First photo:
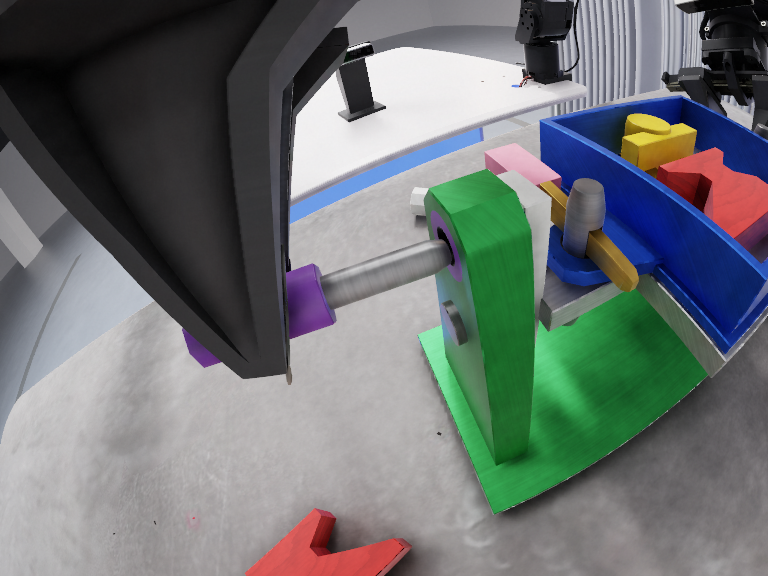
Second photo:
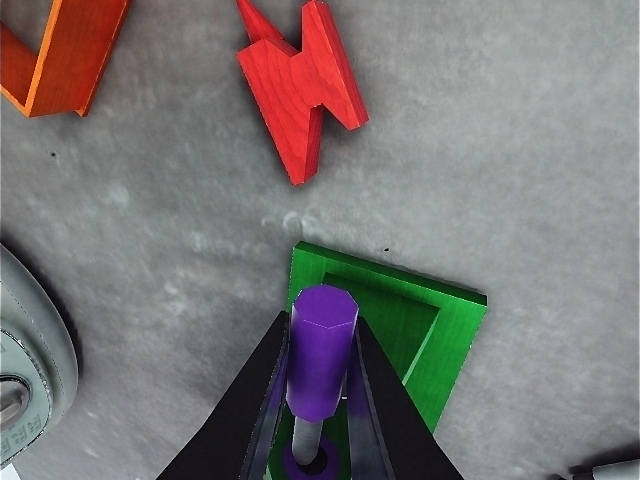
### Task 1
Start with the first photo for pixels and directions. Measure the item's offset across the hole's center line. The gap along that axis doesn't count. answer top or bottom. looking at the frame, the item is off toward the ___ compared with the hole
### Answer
bottom

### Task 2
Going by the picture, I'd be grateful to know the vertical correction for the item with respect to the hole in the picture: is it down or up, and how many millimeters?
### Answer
Up, 1 mm

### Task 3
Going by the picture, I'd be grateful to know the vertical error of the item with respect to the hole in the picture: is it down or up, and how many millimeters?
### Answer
Down, 1 mm

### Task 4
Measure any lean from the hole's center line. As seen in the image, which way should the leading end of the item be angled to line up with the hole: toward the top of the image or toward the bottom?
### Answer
top

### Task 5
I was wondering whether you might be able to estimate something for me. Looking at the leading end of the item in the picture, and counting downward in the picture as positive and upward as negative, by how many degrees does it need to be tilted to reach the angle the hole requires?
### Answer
-4°

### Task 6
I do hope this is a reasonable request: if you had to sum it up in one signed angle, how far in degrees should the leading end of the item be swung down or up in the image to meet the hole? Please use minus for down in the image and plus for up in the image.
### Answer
+4°

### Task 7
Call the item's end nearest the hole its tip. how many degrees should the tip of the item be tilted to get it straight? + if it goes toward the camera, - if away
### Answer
+2°

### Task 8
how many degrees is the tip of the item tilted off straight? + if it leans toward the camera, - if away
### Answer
-2°

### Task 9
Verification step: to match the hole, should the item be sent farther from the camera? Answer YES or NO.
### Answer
YES

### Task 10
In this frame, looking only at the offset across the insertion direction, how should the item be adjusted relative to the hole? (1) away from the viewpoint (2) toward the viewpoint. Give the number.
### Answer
1

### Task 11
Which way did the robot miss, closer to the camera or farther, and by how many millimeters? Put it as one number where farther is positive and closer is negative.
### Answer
-2 mm
